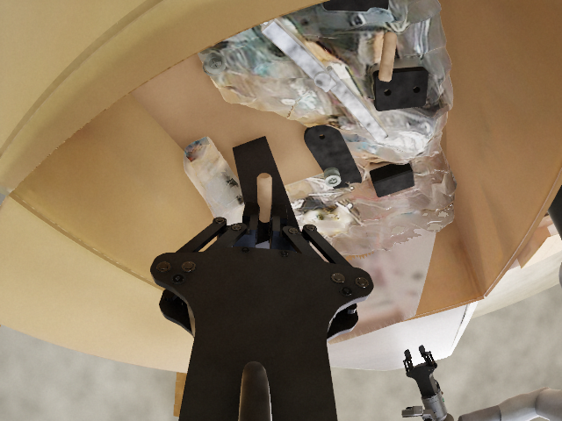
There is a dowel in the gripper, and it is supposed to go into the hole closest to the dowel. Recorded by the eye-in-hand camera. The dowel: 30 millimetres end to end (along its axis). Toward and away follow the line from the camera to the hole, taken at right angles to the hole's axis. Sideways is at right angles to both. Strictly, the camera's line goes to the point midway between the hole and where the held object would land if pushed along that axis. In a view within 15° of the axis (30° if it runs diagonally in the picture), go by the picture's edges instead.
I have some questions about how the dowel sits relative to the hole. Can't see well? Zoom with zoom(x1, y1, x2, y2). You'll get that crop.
zoom(200, 170, 300, 270)
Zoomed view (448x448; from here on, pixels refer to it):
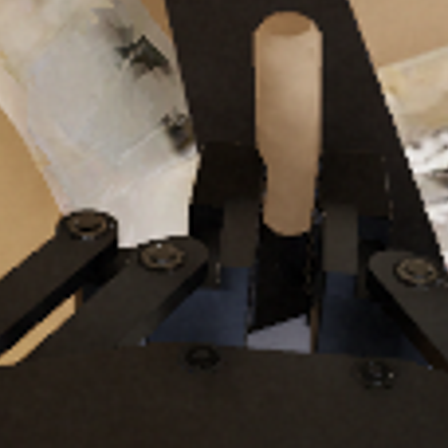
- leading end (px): (290, 221)
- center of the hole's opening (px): (307, 260)
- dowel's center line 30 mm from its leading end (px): (286, 24)
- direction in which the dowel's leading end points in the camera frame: [-0.02, 0.80, 0.60]
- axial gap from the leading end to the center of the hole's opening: 9.0 mm
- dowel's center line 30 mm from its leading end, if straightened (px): (219, 75)
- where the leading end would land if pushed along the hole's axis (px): (307, 257)
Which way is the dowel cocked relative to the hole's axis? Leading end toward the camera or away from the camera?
toward
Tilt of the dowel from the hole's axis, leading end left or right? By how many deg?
left, 19.2°
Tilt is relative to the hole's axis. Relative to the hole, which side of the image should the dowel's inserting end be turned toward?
Right
